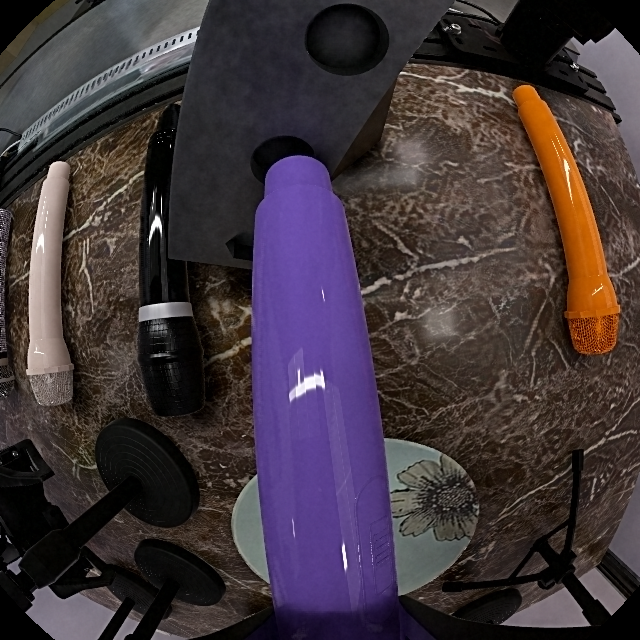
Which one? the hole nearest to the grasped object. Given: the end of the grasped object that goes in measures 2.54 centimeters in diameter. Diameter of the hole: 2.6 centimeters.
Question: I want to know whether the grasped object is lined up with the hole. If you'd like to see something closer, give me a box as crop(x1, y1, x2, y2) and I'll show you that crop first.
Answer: crop(180, 110, 490, 420)
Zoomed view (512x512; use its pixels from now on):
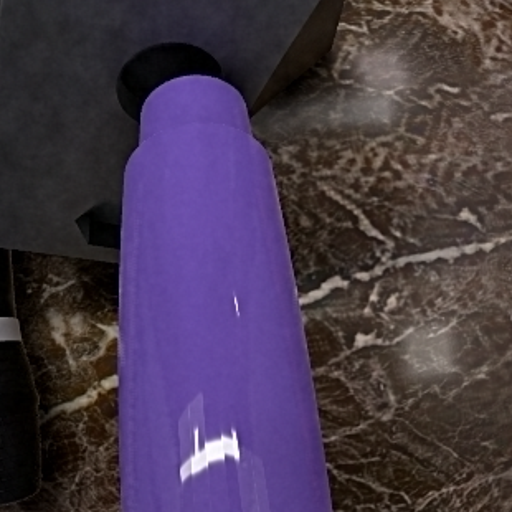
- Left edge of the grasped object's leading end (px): [141, 118]
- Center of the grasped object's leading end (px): [193, 114]
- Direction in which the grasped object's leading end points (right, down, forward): [-0.09, -0.93, 0.36]
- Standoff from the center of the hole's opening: 4.0 mm
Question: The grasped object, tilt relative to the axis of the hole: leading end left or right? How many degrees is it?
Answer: 0 degrees
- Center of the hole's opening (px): [170, 88]
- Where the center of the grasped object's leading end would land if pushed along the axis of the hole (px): [192, 104]
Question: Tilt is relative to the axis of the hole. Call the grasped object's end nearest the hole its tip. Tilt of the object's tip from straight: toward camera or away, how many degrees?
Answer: Toward, 4°
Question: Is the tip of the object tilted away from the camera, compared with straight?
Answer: No
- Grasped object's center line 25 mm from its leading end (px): [199, 191]
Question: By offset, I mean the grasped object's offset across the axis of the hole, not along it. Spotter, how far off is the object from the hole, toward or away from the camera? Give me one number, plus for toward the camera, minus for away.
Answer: -5.3 mm
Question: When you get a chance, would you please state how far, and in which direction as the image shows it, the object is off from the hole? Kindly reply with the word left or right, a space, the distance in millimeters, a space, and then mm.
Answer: right 5.1 mm
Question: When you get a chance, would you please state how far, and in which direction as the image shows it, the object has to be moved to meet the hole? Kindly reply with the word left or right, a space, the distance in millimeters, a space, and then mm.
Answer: left 5.1 mm
